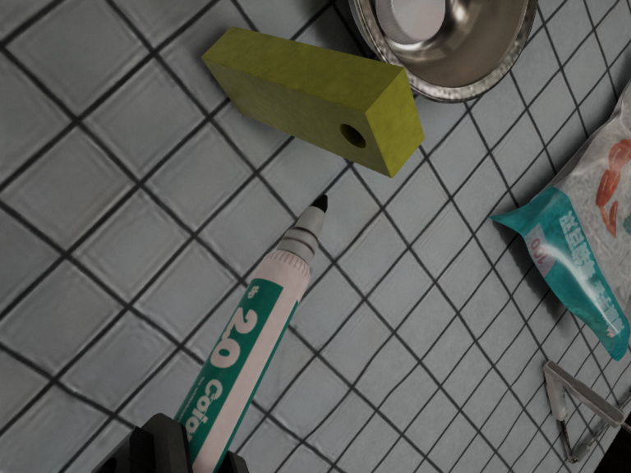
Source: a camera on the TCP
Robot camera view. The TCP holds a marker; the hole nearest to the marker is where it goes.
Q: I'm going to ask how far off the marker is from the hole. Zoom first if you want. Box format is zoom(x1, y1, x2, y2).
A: zoom(220, 90, 410, 280)
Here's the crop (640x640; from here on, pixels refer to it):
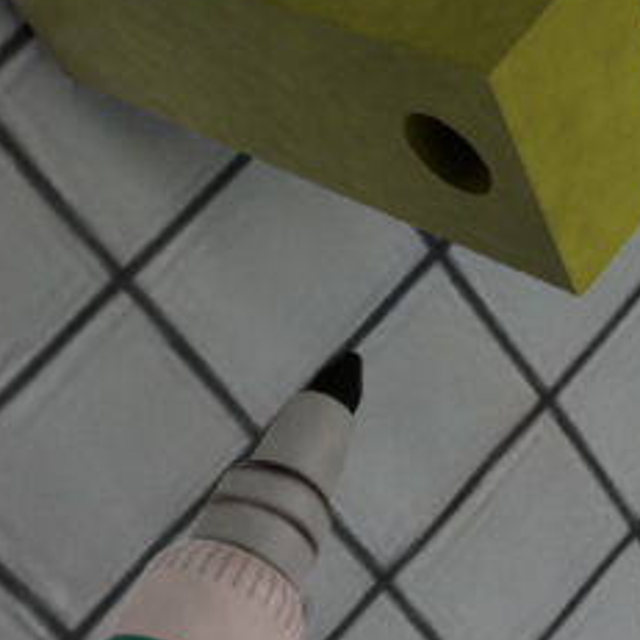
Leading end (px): [354, 355]
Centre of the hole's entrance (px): [446, 154]
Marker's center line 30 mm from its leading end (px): [231, 591]
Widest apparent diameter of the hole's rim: 113 px
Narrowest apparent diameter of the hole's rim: 46 px
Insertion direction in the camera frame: [0.63, -0.75, 0.20]
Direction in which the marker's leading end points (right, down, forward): [0.39, -0.78, 0.49]
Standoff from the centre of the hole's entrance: 2.70 cm
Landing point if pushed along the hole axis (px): [513, 168]
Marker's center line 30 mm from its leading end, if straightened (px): [165, 578]
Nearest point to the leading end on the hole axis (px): [293, 332]
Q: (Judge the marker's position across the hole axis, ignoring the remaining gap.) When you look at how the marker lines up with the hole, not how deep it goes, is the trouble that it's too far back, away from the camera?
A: No
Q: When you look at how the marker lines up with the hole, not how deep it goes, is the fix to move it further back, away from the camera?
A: Yes
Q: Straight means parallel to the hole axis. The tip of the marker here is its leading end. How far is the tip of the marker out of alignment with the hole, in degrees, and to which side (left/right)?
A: 10 degrees, left
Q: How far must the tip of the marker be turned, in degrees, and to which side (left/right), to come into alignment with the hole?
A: 10 degrees, right
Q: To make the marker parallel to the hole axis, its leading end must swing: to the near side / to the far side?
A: Near side
